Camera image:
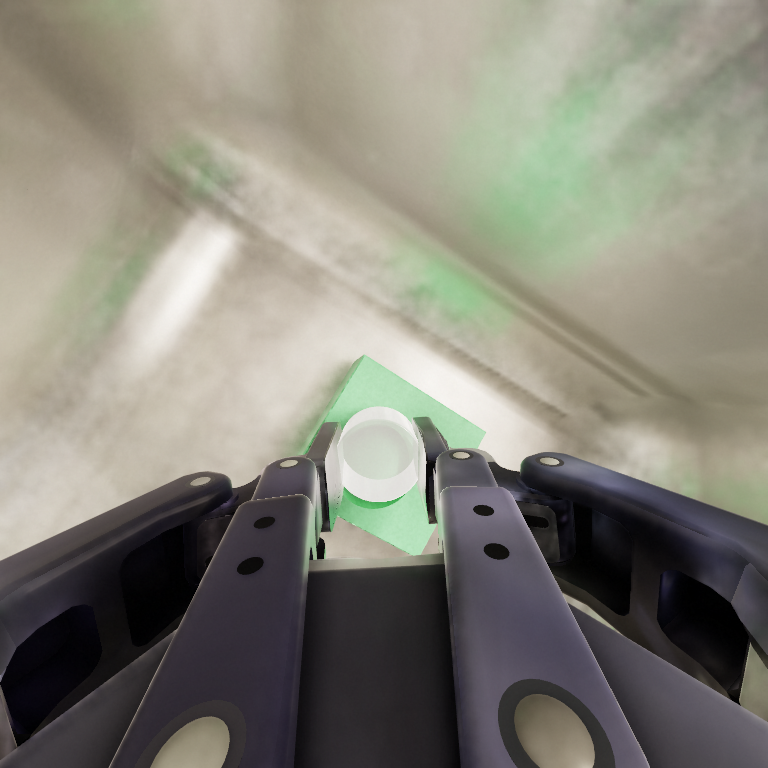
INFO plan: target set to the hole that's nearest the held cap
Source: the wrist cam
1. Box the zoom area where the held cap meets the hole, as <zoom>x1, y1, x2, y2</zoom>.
<zoom>240, 330, 450, 540</zoom>
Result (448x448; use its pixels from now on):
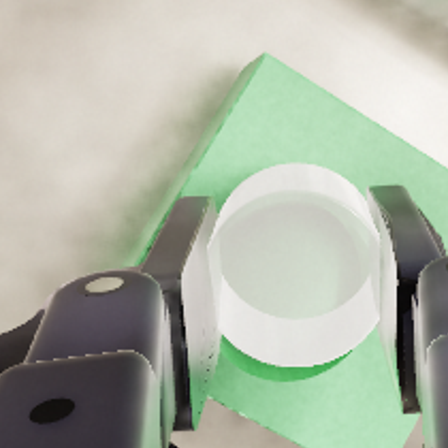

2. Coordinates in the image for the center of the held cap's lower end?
(296, 242)

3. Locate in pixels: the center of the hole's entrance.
(291, 291)

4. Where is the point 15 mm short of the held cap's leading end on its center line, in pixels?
(296, 274)

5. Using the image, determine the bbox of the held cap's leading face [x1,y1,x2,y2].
[214, 163, 377, 318]

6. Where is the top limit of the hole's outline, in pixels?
(291, 201)

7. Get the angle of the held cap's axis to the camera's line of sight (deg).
20°

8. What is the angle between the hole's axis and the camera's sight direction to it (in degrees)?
17°

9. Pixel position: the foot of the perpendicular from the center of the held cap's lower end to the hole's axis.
(296, 297)

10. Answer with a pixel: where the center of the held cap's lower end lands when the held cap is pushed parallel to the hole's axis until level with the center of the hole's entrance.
(291, 238)

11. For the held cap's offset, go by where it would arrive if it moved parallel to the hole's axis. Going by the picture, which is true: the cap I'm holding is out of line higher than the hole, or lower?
higher

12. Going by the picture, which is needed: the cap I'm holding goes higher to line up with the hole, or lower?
lower

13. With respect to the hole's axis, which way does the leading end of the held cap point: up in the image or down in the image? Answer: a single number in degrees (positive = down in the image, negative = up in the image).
-11

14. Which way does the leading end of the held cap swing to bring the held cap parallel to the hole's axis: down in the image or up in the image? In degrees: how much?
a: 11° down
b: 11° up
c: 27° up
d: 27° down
a

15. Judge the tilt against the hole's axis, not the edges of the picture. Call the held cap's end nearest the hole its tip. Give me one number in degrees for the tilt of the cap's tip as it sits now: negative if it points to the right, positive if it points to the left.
-11°

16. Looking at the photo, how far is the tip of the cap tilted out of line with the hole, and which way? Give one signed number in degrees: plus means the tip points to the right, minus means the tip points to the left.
11°
